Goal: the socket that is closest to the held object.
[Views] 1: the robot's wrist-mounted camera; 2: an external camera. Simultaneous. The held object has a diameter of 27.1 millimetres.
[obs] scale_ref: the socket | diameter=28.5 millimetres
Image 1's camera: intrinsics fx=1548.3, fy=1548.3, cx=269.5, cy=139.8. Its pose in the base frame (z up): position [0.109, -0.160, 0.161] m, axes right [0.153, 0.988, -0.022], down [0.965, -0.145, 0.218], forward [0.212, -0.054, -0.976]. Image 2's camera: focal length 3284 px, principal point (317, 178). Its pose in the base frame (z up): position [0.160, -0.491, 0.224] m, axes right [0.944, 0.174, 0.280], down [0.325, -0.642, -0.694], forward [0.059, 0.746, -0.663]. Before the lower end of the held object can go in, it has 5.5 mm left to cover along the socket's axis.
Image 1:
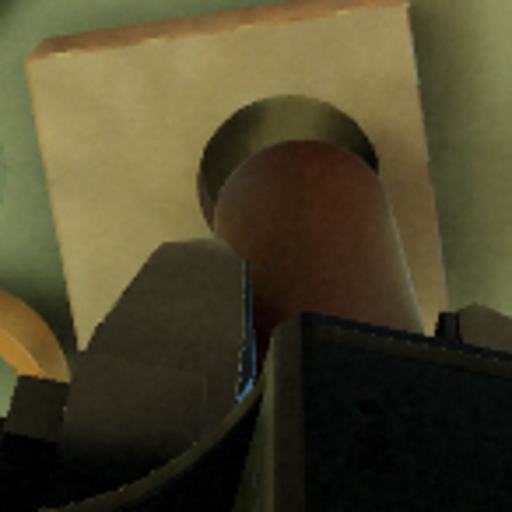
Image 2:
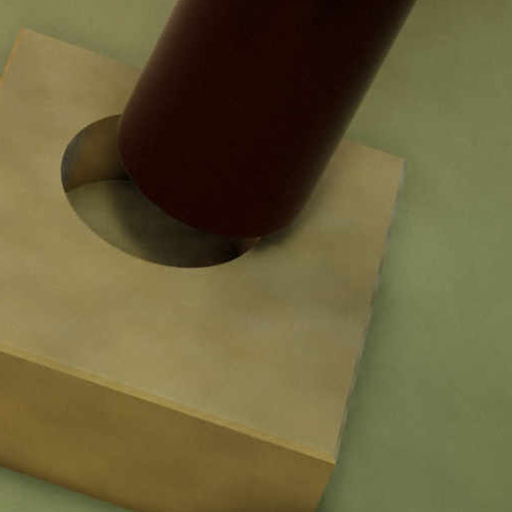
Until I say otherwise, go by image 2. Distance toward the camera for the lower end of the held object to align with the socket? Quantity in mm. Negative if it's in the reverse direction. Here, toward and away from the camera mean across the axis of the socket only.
2
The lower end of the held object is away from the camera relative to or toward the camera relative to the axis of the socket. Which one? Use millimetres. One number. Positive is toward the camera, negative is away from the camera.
-2
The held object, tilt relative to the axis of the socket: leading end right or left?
left
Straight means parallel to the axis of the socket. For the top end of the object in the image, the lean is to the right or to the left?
right
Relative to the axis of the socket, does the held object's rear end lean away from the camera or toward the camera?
away
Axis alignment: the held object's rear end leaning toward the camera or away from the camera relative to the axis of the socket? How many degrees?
away, 2°
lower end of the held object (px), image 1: (302, 222)
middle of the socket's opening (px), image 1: (289, 185)
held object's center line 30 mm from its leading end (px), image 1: (311, 301)
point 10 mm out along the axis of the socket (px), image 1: (288, 202)
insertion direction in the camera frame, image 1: [0.02, -0.22, 0.98]
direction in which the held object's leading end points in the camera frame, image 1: [-0.02, -0.30, 0.95]
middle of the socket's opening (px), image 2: (165, 188)
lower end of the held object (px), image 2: (211, 164)
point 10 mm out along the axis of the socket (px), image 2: (184, 135)
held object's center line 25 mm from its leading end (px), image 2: (280, 30)
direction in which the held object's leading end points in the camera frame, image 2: [-0.37, 0.68, 0.64]
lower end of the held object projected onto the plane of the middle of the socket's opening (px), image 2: (201, 193)
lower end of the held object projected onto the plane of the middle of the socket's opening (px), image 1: (302, 213)
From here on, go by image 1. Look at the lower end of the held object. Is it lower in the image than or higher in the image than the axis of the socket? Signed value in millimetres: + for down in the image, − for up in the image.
4
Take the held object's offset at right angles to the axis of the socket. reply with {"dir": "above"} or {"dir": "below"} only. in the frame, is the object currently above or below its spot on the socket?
{"dir": "below"}
